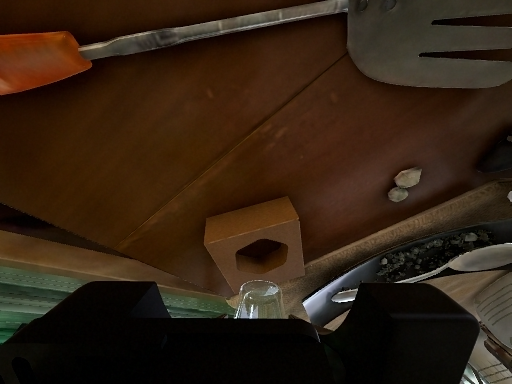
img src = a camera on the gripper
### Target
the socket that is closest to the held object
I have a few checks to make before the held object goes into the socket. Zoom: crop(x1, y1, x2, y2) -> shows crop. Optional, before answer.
crop(210, 220, 330, 340)
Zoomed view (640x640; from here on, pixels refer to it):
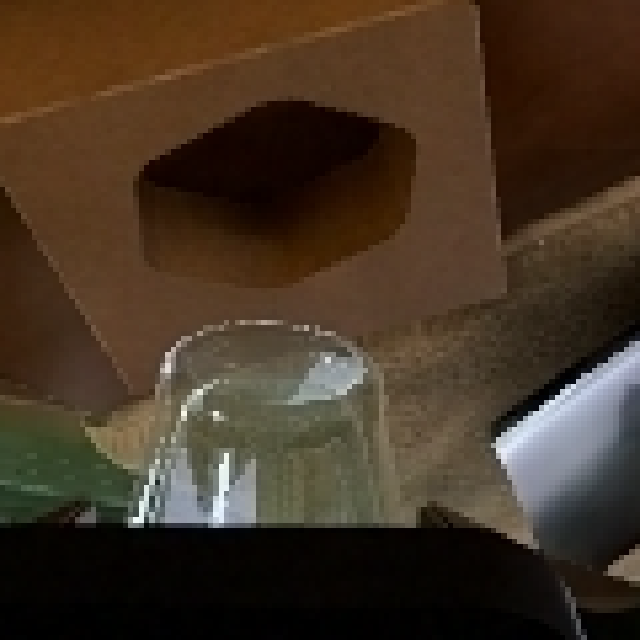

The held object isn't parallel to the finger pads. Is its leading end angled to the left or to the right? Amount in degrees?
3° right

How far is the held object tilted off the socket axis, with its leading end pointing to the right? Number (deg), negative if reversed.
+13

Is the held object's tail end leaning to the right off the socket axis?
No

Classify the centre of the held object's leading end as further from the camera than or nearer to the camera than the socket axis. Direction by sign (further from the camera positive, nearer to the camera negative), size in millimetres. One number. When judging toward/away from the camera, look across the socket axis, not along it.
+34
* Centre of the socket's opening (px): (277,203)
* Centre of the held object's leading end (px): (271,367)
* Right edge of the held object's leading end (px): (380,368)
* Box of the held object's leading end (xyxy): [164, 317, 380, 409]
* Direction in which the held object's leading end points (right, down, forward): [0.06, -0.64, 0.77]
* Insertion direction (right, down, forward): [-0.16, -0.56, 0.81]
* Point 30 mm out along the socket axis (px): (321,409)
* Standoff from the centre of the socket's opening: 7 mm
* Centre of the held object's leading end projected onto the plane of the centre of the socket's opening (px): (264,327)
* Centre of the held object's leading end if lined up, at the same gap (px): (285,243)
